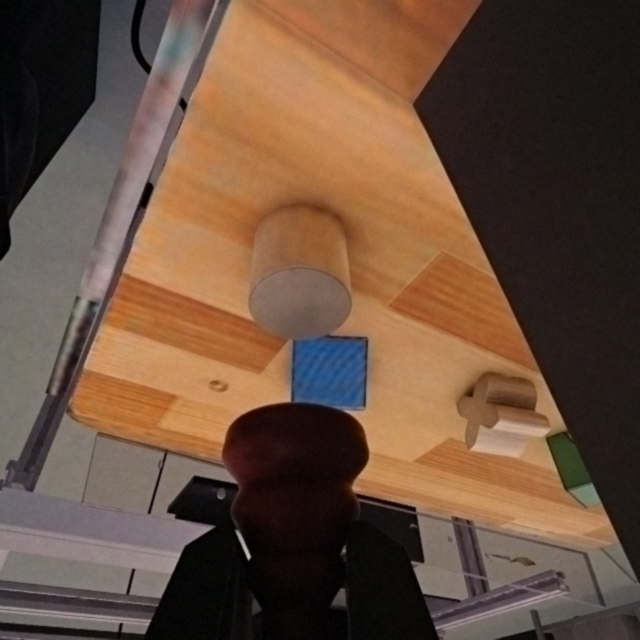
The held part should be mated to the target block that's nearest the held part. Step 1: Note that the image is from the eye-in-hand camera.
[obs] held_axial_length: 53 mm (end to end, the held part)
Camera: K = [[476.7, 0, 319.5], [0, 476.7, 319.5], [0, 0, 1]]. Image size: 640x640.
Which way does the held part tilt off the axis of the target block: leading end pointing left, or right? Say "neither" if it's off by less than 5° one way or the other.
neither
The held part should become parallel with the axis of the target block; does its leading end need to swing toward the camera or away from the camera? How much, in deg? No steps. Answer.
9° away
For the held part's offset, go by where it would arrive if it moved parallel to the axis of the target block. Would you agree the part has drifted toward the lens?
No
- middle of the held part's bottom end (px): (296, 424)
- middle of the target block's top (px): (300, 307)
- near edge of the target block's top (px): (300, 267)
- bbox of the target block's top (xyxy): [248, 268, 352, 341]
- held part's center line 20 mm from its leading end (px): (295, 512)
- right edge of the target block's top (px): (352, 308)
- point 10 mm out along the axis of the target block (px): (300, 335)
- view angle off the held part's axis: 68°
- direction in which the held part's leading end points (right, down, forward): [-0.03, -0.82, 0.57]
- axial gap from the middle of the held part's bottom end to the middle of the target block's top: 32.2 mm
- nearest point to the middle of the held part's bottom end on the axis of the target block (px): (300, 407)
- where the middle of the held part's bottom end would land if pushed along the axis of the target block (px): (296, 325)
